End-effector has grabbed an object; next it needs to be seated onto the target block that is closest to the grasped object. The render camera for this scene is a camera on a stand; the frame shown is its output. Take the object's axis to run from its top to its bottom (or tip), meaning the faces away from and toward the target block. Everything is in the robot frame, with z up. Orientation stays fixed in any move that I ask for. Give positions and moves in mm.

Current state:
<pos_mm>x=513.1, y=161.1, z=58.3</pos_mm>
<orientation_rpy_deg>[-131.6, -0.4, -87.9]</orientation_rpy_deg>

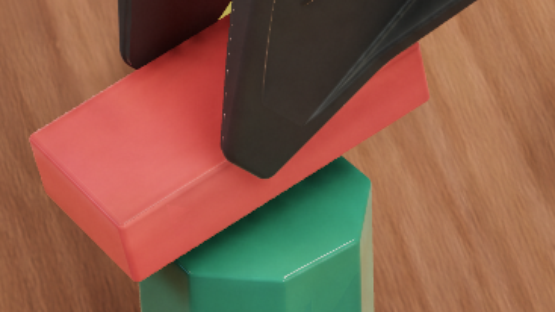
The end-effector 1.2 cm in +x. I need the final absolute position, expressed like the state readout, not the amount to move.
x=525.1, y=161.1, z=58.3
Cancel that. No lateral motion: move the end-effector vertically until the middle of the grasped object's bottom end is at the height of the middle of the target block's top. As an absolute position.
x=513.1, y=161.1, z=51.4
